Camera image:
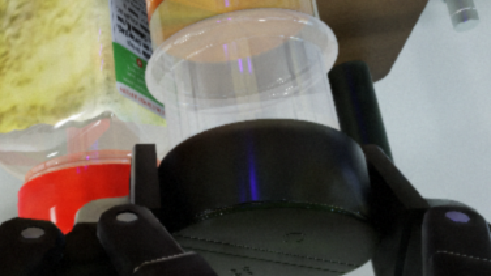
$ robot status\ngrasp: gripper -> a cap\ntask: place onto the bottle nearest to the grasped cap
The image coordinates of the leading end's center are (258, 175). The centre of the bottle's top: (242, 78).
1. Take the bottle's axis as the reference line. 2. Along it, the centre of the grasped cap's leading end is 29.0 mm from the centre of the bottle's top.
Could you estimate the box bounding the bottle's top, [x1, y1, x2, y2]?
[153, 29, 334, 117]
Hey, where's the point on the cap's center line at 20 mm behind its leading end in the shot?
(265, 245)
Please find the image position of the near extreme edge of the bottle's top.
(234, 32)
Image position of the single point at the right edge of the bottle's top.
(335, 60)
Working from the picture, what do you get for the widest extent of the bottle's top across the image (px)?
187 px
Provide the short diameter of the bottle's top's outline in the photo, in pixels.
82 px
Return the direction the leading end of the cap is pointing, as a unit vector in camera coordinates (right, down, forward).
[0.00, -0.85, 0.52]
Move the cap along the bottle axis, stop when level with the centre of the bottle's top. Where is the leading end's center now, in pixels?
(240, 79)
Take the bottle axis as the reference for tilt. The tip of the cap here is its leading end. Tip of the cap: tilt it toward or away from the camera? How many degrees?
Toward, 12°
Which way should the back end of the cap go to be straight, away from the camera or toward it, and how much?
Away from the camera, 12 degrees.
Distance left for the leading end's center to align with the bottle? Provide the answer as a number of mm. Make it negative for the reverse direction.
-0.4
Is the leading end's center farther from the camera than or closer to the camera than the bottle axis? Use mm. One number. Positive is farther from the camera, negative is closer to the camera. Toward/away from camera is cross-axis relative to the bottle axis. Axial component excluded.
0.3
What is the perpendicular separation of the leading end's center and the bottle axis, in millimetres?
0.5 mm
